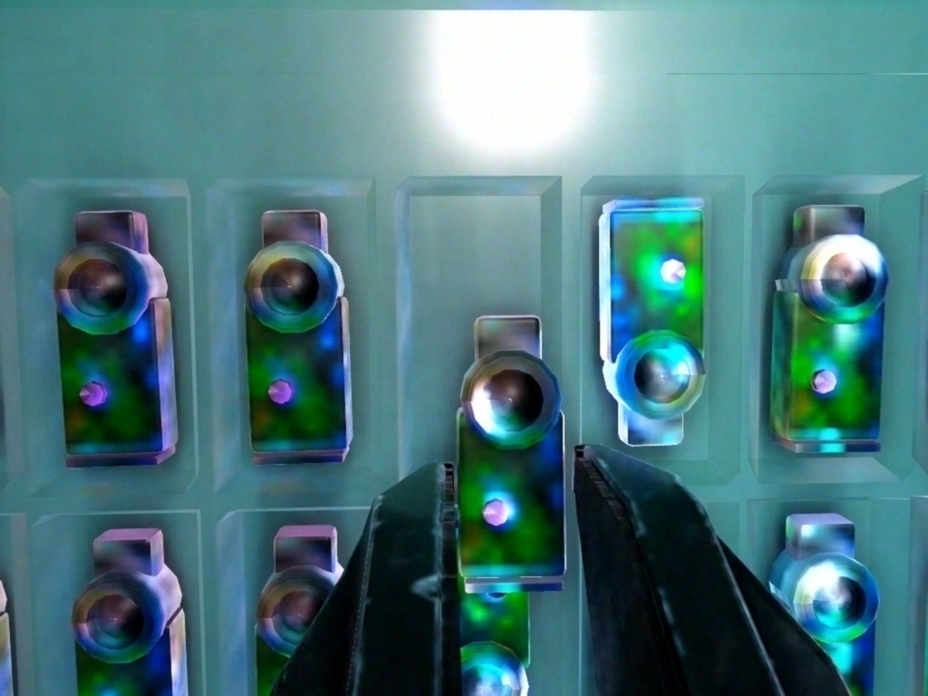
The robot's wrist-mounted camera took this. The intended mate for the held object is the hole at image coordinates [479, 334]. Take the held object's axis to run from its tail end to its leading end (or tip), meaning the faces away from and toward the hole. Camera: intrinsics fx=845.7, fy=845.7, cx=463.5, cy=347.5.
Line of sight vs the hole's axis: 4.8°
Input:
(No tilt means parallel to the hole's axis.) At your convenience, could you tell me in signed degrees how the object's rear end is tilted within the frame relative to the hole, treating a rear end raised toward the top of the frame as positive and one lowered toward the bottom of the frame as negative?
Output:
+2.6°
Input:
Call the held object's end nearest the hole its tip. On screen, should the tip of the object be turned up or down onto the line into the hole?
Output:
up
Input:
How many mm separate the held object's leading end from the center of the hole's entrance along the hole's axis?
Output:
Can't tell exactly when looking along the axis: roughly 0 to 10 mm. A look from the side would help.
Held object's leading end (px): (507, 444)
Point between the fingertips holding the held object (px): (509, 463)
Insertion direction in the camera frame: [-0.04, -0.08, 1.00]
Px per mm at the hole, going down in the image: 7.7
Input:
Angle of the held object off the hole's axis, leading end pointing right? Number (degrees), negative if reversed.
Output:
1.4
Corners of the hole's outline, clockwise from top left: (394, 176), (562, 175), (561, 488), (398, 490)
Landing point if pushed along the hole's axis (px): (505, 440)
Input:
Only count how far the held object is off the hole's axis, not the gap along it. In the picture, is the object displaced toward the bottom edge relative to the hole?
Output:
Yes
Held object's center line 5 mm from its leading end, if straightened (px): (511, 452)
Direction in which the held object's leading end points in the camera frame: [-0.02, -0.03, 1.00]
